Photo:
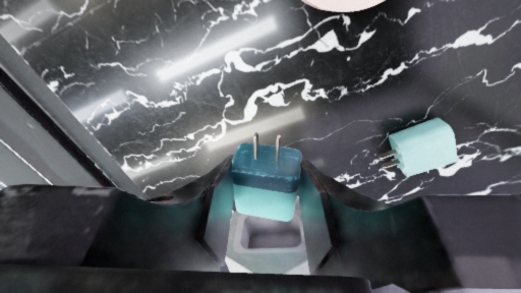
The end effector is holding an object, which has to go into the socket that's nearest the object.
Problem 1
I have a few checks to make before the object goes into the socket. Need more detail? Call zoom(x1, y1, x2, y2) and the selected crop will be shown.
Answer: zoom(130, 80, 340, 290)
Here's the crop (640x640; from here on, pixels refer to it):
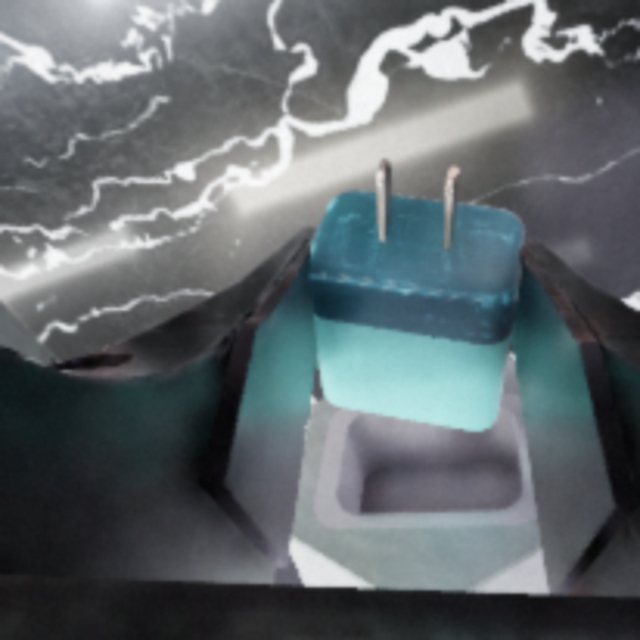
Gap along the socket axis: 25.7 mm
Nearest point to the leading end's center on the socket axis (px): [414, 386]
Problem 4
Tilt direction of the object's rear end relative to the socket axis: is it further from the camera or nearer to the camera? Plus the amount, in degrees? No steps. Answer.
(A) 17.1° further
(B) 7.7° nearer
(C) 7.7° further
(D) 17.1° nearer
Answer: B
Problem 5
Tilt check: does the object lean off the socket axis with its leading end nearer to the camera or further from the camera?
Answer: Further
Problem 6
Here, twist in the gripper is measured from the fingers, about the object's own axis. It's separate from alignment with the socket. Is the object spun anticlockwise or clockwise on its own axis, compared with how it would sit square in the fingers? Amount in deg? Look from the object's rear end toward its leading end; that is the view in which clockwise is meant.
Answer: Clockwise, 10.5°
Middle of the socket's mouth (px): [429, 456]
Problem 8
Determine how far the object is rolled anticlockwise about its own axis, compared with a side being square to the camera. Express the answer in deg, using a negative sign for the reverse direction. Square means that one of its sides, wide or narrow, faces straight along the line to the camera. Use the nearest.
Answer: -10.5
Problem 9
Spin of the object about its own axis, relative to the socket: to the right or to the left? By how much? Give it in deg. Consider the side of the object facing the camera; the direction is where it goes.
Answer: Left, 8.6°
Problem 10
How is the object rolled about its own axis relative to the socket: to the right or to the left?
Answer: Left
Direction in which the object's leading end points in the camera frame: [0.01, 0.78, 0.62]
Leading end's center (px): [415, 378]
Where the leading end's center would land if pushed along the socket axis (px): [429, 448]
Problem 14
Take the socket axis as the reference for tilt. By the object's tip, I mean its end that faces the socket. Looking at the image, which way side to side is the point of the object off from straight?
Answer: Left
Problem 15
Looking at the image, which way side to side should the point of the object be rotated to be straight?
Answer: Right
